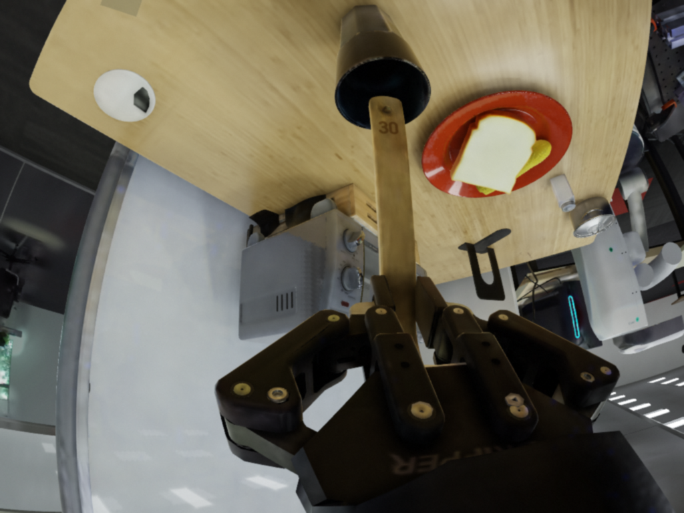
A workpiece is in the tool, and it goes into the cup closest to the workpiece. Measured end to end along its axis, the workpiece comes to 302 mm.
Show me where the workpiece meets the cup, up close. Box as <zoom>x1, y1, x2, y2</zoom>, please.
<zoom>310, 0, 500, 190</zoom>
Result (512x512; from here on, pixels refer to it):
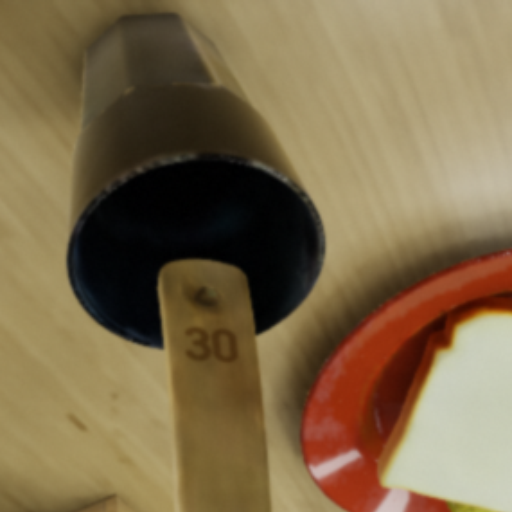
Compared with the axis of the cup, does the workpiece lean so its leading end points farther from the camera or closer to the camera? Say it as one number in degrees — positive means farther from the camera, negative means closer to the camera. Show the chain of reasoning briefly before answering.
Leading end at (199, 268)
50 mm back along its center line: (212, 405)
If it were straight, that would be at (226, 396)
The difference has a component of 6.4 px farther from the camera
At about 2.64 px/mm, that's 6.4 / 2.64 = 2.4 mm
Its tail end leans asin(2.4 / 50) = 3° that way, so its leading end points closer to the camera
=> -3
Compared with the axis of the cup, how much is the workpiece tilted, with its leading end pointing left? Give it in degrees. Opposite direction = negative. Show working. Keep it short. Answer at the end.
Leading end at (199, 268)
50 mm back along its center line: (212, 405)
If it were straight, that would be at (226, 396)
The difference has a component of 16.0 px left
At about 4.04 px/mm, that's 16.0 / 4.04 = 4.0 mm
Its tail end leans asin(4.0 / 50) = 5° that way, so its leading end points right
=> -5
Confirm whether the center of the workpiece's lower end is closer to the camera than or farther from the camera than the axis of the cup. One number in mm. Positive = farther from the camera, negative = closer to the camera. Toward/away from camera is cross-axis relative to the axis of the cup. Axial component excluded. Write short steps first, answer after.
Leading end at (199, 268), cup at (198, 262)
Gap along the axis ≈ 11.1 mm
Pushed straight in, it lands at (194, 244)
Its miss has a component of 18.2 px closer to the camera
Scale that way ≈ 2.58 px/mm
Offset = 18.2 / 2.58 = 7.1 mm
=> -7.1
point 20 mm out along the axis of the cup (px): (207, 306)
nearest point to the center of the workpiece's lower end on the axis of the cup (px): (203, 285)
